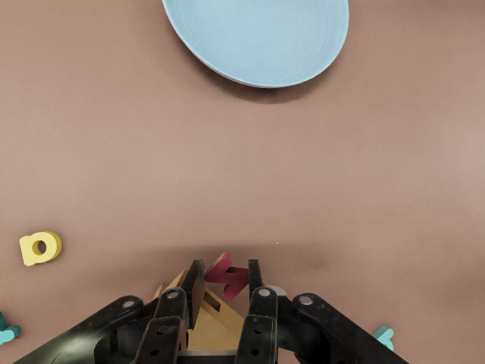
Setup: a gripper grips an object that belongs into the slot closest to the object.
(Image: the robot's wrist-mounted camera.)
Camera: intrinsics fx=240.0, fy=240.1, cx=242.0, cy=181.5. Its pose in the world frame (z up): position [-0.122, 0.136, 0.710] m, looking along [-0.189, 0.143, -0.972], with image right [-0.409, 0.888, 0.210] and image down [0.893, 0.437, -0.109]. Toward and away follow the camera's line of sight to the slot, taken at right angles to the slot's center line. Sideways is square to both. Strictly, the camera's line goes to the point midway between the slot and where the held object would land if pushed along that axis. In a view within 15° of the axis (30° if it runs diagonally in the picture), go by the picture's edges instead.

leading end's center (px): (216, 287)
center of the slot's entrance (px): (206, 297)
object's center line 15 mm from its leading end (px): (231, 272)
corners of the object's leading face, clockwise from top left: (204, 273), (229, 294), (228, 302), (202, 280)
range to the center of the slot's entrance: 19.1 cm
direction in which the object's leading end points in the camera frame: [-0.67, 0.73, 0.12]
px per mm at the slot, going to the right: 1.5
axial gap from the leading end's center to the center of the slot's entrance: 16 mm
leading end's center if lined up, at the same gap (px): (221, 282)
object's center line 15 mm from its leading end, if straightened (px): (231, 272)
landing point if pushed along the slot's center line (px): (201, 303)
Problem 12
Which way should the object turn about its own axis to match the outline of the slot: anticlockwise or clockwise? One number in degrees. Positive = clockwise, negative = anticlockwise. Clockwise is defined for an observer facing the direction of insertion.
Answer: 0.6
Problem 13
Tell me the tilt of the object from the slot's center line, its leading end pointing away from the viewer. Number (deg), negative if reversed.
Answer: -0.9
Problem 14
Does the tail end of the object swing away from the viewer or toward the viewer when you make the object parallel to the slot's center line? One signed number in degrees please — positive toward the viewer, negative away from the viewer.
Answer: 0.9
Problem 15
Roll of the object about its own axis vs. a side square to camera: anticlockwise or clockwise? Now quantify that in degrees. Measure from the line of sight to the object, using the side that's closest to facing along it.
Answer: 18.3° anticlockwise
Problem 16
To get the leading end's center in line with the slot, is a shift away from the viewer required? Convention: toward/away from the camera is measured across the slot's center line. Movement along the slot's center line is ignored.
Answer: yes
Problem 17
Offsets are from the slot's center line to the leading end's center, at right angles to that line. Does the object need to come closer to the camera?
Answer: No.
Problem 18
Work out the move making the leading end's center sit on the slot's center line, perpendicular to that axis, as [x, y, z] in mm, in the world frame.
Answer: [-2.2, 3.8, -8.5]
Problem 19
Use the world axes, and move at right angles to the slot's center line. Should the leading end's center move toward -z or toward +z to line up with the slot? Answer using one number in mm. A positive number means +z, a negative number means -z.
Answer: -8
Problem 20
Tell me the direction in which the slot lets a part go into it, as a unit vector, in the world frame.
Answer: [0.90, -0.26, -0.35]
